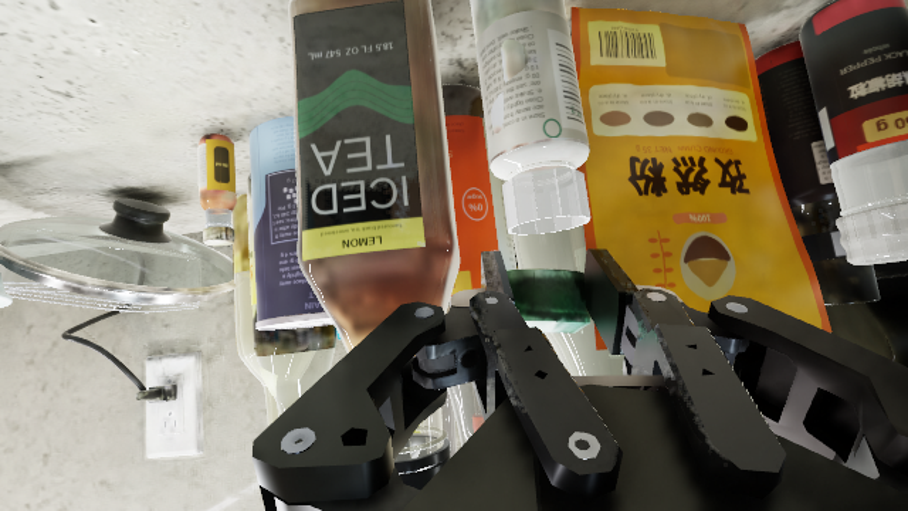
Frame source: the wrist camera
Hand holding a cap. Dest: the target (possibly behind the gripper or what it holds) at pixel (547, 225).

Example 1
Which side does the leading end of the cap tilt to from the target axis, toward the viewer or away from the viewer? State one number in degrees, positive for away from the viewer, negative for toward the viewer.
1
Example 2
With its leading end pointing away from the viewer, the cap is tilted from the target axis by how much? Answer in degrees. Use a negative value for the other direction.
1
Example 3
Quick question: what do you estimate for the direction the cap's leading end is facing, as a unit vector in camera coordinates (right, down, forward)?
[0.01, -0.99, 0.15]
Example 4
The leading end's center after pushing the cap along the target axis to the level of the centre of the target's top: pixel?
[530, 228]
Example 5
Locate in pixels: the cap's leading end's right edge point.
[588, 273]
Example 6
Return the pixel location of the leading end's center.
[537, 274]
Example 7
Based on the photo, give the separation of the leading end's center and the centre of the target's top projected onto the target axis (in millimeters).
19.2
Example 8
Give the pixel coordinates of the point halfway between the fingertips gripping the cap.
[541, 273]
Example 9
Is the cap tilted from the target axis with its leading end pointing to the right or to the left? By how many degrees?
7 degrees right
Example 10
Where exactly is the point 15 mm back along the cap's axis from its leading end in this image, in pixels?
[537, 312]
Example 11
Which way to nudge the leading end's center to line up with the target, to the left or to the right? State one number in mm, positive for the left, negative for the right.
-6.9
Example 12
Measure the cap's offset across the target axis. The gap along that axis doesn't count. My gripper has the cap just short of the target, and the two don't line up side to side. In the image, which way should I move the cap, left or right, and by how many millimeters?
Right, 6.9 mm
